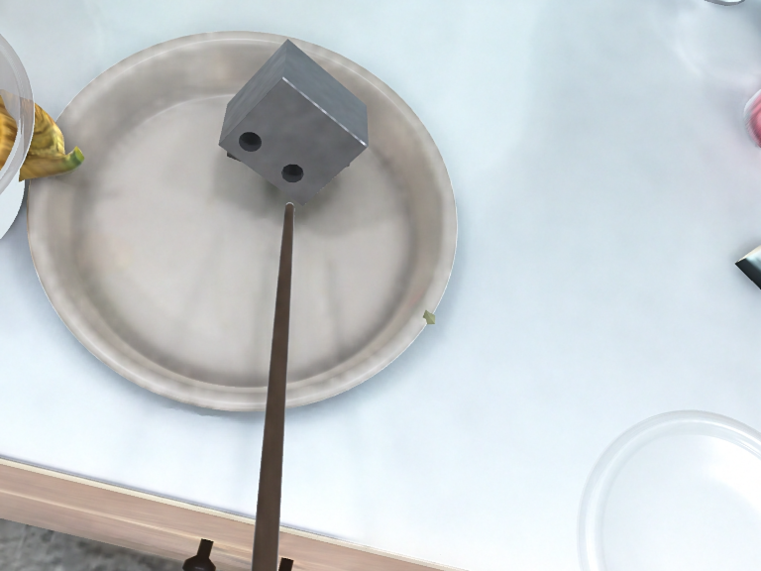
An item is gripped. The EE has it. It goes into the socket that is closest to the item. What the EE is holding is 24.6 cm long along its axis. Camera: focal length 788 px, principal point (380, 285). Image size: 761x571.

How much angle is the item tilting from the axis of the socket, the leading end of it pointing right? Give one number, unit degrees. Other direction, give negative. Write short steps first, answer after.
Leading end at (289, 205)
50 mm back along its center line: (283, 291)
If it were straight, that would be at (283, 285)
The difference has a component of 1.3 px right
At about 2.74 px/mm, that's 1.3 / 2.74 = 0.5 mm
Its back end leans asin(0.5 / 50) = 1° that way, so its leading end points left
Final answer: -1
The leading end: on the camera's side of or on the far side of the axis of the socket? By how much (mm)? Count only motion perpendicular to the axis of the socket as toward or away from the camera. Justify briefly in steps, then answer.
Leading end at (289, 205), socket at (292, 173)
Gap along the axis ≈ 20.7 mm
Pushed straight in, it lands at (292, 177)
Its miss has a component of 3.6 px away from the camera
Scale that way ≈ 1.93 px/mm
Offset = 3.6 / 1.93 = 1.9 mm
Final answer: far side, 1.9 mm
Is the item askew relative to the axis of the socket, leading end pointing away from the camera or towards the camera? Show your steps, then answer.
If it were straight, the item would be seen about 36° from end-on
It's seen about 39° from end-on
Its back end leans 39 - 36 = 3° away from the camera, so its leading end points towards the camera
Final answer: towards
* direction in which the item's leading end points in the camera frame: [-0.04, -0.71, 0.71]
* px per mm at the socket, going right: 2.3
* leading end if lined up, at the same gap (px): (290, 201)
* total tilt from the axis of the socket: 3 degrees
